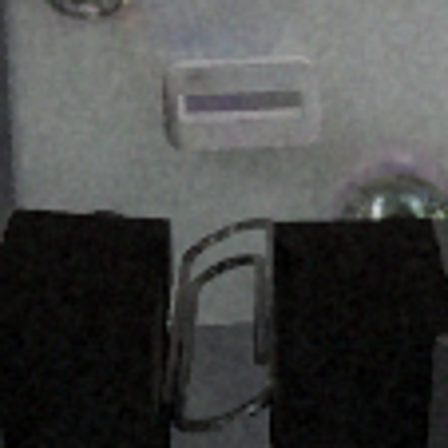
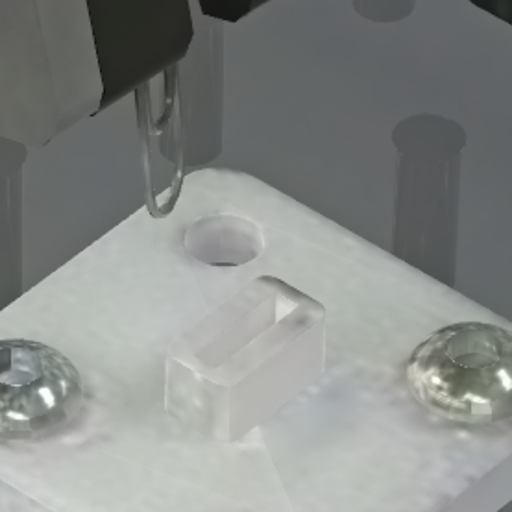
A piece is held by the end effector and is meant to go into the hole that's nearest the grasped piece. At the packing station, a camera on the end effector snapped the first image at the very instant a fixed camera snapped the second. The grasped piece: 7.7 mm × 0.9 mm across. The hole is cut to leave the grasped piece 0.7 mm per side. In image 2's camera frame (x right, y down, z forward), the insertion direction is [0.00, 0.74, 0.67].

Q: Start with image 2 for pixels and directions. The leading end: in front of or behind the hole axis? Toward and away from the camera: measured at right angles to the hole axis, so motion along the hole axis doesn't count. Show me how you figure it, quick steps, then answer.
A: Leading end at [169, 210], hole at [246, 328]
Gap along the axis ≈ 5.9 mm
Pushed straight in, it lands at [167, 269]
Its miss has a component of 58.0 px away from the viewer
Scale that way ≈ 8.61 px/mm
Offset = 58.0 / 8.61 = 6.7 mm
=> Behind

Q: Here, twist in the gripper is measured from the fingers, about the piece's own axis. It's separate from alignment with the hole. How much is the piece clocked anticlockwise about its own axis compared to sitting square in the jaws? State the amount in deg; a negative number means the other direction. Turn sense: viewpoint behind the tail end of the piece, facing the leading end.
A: +25

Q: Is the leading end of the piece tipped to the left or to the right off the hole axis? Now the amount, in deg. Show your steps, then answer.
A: Leading end at [169, 210]
10 mm back along its center line: [159, 103]
If it were straight, that would be at [170, 110]
The difference has a component of 12.1 px to the left
At about 13.19 px/mm, that's 12.1 / 13.19 = 0.9 mm
Its tail end leans asin(0.9 / 10) = 5° that way, so its leading end points to the right
=> 5° right

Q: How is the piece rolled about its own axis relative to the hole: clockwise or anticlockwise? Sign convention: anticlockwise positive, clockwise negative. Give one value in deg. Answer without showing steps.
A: +21

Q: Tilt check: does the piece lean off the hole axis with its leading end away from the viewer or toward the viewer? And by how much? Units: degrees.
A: 5° toward

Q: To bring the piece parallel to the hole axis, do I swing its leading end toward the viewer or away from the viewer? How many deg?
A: 5° away

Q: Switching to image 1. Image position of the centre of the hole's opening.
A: [241, 106]

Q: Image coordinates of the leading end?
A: [230, 228]

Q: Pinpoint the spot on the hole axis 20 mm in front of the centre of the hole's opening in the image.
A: [237, 139]

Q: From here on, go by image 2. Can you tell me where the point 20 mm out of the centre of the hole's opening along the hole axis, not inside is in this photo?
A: [251, 129]

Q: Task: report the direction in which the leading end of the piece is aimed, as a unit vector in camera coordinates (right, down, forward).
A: [0.09, 0.79, 0.60]

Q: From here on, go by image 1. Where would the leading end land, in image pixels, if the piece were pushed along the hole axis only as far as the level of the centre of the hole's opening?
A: [231, 214]
